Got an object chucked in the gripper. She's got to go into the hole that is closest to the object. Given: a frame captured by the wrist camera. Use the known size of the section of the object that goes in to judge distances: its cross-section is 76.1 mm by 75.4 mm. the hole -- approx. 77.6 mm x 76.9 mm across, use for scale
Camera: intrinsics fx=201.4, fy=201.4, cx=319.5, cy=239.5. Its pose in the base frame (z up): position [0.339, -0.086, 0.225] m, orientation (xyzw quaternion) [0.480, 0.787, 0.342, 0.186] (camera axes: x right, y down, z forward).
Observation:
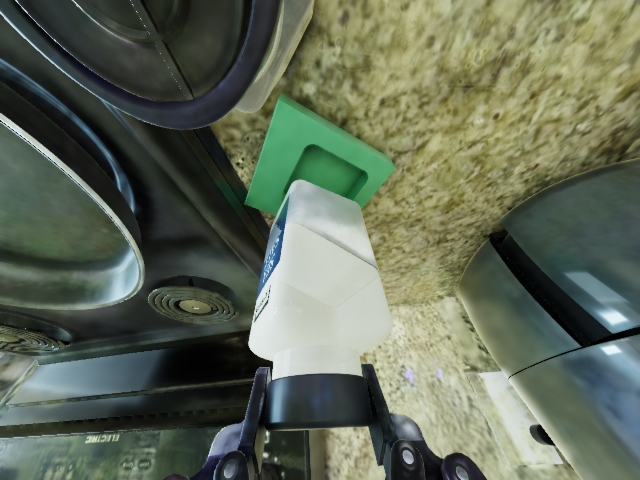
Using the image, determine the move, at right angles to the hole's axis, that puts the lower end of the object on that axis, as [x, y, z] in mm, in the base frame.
[-19.6, 2.3, 0.0]
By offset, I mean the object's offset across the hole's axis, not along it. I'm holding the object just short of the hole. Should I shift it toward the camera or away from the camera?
I should shift it toward the camera.
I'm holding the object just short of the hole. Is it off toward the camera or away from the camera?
It's off away from the camera.
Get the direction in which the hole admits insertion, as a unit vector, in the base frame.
[0.00, 0.00, -1.00]
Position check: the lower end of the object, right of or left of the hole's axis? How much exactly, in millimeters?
Left, 11.9 mm
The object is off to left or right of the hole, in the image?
Left
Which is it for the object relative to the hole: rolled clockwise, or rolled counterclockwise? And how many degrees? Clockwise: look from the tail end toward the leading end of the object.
Counterclockwise, 1°
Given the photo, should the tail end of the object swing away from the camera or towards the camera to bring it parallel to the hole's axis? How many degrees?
Towards, 1°
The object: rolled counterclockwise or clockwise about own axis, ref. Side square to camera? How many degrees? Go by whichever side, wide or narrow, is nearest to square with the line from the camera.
Clockwise, 27°
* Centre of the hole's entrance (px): (323, 188)
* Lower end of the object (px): (314, 216)
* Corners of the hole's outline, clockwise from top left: (306, 139), (372, 174), (335, 223), (278, 201)
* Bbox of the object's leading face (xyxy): [271, 175, 361, 246]
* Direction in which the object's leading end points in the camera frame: [-0.04, -0.73, 0.69]
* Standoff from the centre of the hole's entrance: 29.7 mm
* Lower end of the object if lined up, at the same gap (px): (324, 204)
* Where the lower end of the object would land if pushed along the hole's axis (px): (313, 200)
